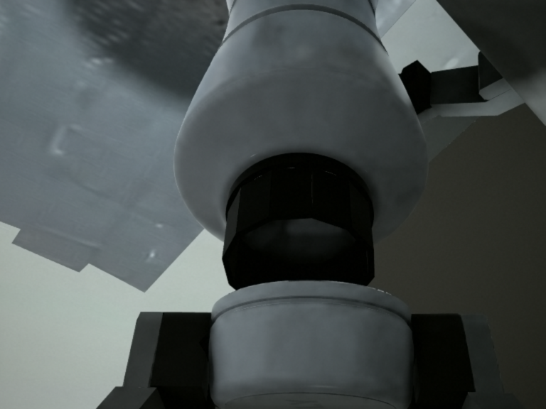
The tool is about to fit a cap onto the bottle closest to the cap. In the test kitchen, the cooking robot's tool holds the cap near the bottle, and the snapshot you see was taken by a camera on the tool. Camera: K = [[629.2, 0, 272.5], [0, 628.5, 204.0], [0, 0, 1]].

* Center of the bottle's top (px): (298, 267)
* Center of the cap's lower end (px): (310, 314)
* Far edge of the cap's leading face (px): (309, 342)
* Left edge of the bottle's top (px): (221, 267)
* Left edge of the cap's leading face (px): (212, 313)
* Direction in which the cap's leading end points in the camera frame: [0.03, -0.88, 0.47]
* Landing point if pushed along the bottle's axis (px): (310, 259)

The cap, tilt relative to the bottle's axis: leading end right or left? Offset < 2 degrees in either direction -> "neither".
neither

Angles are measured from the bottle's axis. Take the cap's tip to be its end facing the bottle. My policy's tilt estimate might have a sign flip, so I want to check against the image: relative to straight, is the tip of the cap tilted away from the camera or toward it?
The tip is tilted toward the camera.

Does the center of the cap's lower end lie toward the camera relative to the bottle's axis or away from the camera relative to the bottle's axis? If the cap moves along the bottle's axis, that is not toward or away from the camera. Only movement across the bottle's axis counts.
Toward
